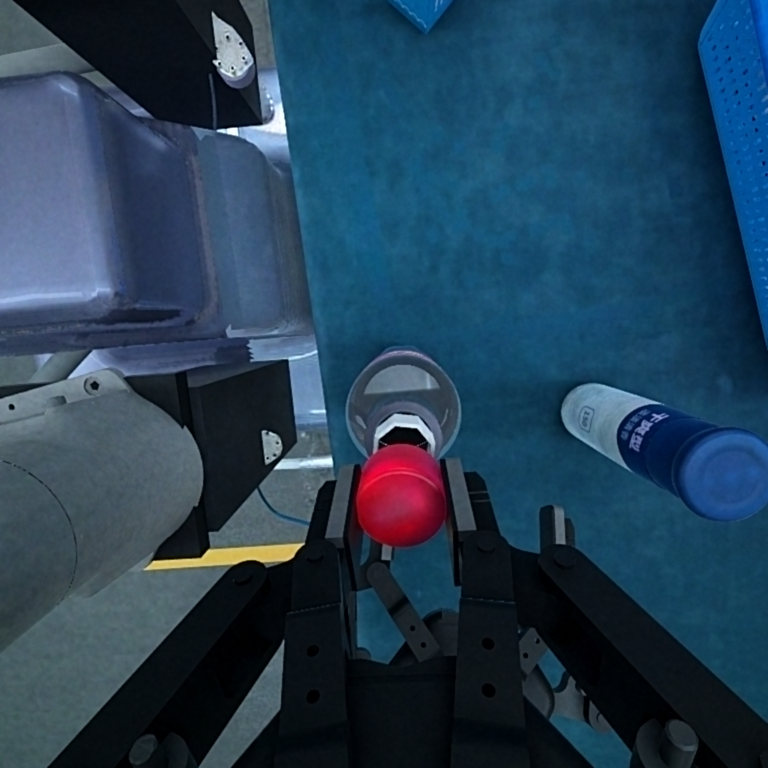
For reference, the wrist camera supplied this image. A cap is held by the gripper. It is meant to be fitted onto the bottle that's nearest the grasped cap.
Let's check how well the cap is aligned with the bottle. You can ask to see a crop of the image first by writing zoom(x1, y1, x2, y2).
zoom(330, 390, 500, 560)
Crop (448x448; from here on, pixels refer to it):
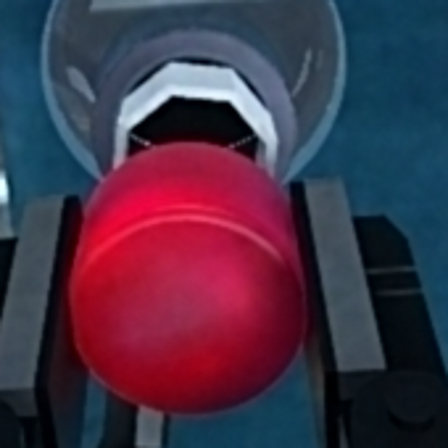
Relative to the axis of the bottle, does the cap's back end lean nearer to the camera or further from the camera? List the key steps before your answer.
Leading end at (189, 243)
10 mm back along its center line: (188, 279)
If it were straight, that would be at (189, 269)
The difference has a component of 9.9 px further from the camera
At about 7.41 px/mm, that's 9.9 / 7.41 = 1.3 mm
Its back end leans asin(1.3 / 10) = 7° that way, so its leading end points nearer to the camera
Final answer: further
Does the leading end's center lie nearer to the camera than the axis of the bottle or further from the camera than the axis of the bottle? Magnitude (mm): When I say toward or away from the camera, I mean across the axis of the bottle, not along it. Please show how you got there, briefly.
Leading end at (189, 243), bottle at (193, 166)
Gap along the axis ≈ 6.9 mm
Pushed straight on, it lands at (189, 226)
Its miss has a component of 60.5 px further from the camera
Scale that way ≈ 6.78 px/mm
Offset = 60.5 / 6.78 = 8.9 mm
Final answer: further, 8.9 mm
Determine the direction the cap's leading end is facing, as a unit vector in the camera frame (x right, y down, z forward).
[0.05, -0.26, 0.96]
